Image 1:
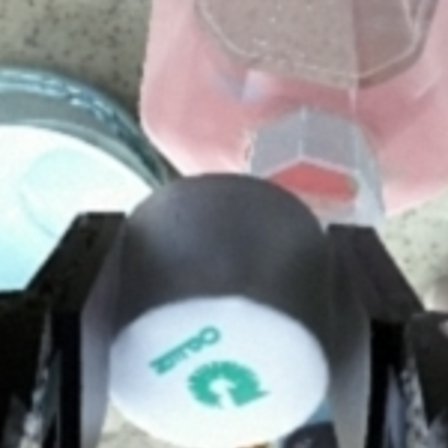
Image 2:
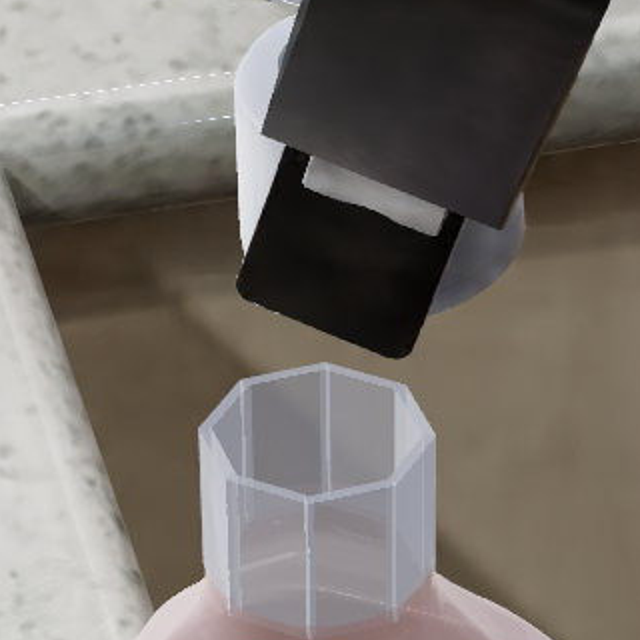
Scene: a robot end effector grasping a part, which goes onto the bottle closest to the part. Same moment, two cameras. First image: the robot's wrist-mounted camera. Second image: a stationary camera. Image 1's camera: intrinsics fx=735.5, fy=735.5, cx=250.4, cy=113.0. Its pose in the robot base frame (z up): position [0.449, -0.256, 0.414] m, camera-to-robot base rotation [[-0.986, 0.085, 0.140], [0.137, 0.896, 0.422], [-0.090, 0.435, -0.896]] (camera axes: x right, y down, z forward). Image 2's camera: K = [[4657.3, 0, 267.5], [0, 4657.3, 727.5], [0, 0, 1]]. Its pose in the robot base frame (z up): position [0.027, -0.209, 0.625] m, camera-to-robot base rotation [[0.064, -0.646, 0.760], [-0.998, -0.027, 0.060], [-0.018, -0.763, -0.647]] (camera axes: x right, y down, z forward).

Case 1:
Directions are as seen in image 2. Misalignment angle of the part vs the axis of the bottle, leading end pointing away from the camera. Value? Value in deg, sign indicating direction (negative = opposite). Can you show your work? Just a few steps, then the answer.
Leading end at (383, 233)
10 mm back along its center line: (375, 165)
If it were straight, that would be at (383, 160)
The difference has a component of 3.8 px toward the camera
At about 4.88 px/mm, that's 3.8 / 4.88 = 0.8 mm
Its tail end leans asin(0.8 / 10) = 5° that way, so its leading end points away from the camera
=> 5

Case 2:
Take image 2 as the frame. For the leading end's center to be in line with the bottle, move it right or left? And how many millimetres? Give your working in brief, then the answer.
Leading end at (383, 233), bottle at (317, 431)
Gap along the axis ≈ 19.4 mm
Pushed straight on, it lands at (384, 371)
Its miss has a component of 67.6 px right
Scale that way ≈ 8.57 px/mm
Offset = 67.6 / 8.57 = 7.9 mm
=> left, 7.9 mm

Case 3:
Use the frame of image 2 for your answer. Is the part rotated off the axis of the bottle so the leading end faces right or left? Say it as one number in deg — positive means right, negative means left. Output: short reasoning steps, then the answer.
Leading end at (383, 233)
10 mm back along its center line: (375, 165)
If it were straight, that would be at (383, 160)
The difference has a component of 7.9 px left
At about 8.81 px/mm, that's 7.9 / 8.81 = 0.9 mm
Its tail end leans asin(0.9 / 10) = 5° that way, so its leading end points right
=> 5

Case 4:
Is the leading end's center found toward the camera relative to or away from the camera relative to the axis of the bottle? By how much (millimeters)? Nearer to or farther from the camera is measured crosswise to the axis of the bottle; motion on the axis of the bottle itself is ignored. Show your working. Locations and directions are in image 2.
Image 2: leading end at (383, 233), bottle at (317, 431)
Image 1: leading end at (222, 257), bottle at (308, 220)
Let g be the gap along the axis, d the offset away from image 2's camera, and s the offset to the right in image 2
s ≈ 7.9 mm
In image 2 it looks 22.6 mm out along the axis: 0.8 g + 0.6 d - 0.01 s = 22.6
In image 1 it looks -13.0 mm across the axis (right is positive): -0.98 d - 0.19 s = -13.0
Solving: g = 19.5 mm, d = 11.7 mm
=> away, 11.7 mm

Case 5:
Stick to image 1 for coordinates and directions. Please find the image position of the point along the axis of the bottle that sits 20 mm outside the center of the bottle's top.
(305, 292)

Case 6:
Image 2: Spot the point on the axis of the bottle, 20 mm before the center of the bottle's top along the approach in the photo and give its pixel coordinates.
(315, 289)

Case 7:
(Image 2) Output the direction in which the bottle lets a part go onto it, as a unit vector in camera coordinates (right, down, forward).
[0.02, 0.76, 0.65]

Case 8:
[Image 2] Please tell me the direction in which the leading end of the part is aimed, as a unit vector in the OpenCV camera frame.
[0.11, 0.71, 0.70]

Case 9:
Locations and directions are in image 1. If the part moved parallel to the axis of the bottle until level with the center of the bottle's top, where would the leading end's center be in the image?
(236, 191)
